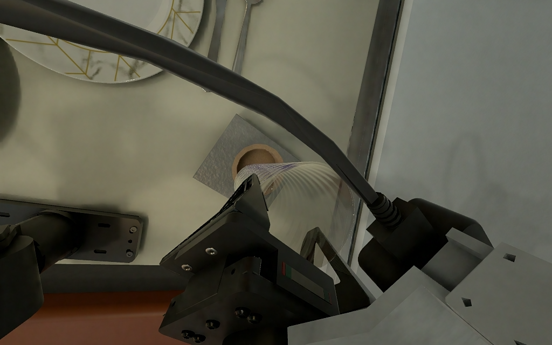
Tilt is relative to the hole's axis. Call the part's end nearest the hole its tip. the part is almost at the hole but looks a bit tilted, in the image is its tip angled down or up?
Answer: its tip is angled down.

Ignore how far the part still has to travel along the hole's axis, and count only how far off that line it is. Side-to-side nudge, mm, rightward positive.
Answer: 7.9 mm

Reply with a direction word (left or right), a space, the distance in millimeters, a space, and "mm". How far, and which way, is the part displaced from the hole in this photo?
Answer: left 7.9 mm

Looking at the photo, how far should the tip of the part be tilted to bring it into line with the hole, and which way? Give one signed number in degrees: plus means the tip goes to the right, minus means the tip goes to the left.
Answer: 8°

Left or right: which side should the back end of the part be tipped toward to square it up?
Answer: Left

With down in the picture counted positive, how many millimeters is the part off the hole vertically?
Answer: 18.0 mm

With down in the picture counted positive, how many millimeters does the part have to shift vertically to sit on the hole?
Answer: -18.0 mm

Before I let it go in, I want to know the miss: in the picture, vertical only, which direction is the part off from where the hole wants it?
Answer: Down
